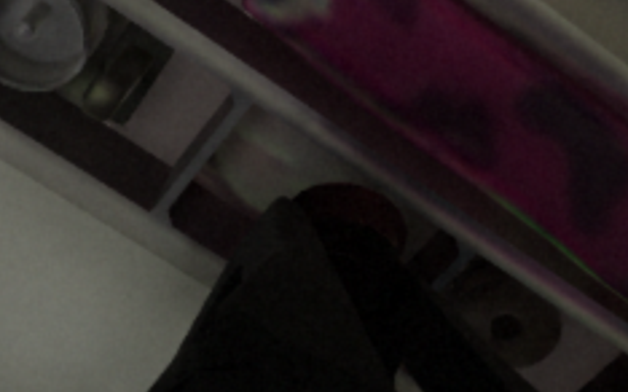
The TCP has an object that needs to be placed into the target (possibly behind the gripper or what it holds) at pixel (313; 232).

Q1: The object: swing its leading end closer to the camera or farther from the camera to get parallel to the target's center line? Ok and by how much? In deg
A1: farther, 11°
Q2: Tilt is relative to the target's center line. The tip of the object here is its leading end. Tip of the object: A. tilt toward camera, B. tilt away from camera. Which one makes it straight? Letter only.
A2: B
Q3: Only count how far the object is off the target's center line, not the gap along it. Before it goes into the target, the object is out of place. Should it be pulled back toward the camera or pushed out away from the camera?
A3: Pushed out
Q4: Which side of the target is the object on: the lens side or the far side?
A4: the lens side
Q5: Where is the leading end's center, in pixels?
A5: (344, 228)
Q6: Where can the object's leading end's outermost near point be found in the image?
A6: (354, 183)
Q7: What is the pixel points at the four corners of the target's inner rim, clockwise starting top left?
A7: (253, 101), (469, 246), (367, 349), (159, 219)
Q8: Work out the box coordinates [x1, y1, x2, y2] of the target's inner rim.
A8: [159, 101, 469, 349]
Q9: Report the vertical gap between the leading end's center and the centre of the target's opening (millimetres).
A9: 5.3 mm
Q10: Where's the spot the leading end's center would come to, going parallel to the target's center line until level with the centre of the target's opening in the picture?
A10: (348, 210)
